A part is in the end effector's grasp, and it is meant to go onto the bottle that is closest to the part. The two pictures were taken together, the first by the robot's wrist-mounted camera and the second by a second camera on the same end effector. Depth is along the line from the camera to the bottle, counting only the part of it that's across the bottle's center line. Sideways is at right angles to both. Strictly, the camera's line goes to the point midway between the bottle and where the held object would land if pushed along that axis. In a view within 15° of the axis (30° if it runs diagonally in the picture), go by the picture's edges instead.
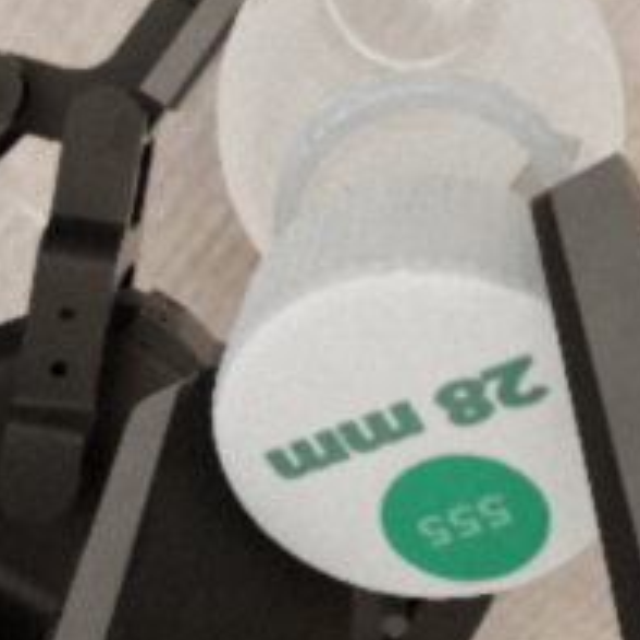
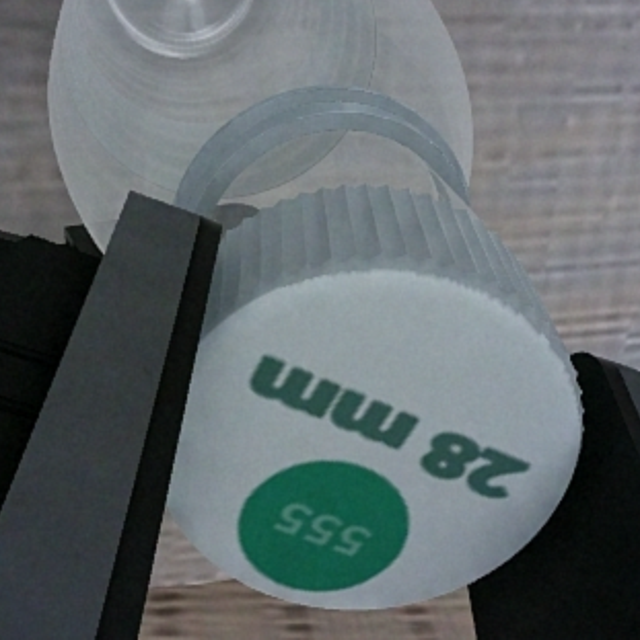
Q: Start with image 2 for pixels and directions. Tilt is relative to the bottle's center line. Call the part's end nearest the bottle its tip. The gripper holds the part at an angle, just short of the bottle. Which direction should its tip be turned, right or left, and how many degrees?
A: Left, 8 degrees
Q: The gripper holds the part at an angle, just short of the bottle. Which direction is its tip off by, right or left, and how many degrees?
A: Right, 8 degrees
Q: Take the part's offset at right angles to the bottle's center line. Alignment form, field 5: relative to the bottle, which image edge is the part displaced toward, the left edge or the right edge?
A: Left edge
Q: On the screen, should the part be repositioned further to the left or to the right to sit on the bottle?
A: It should be repositioned further to the right.
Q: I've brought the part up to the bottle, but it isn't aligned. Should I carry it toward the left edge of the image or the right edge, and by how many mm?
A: The right edge, 2.3 mm
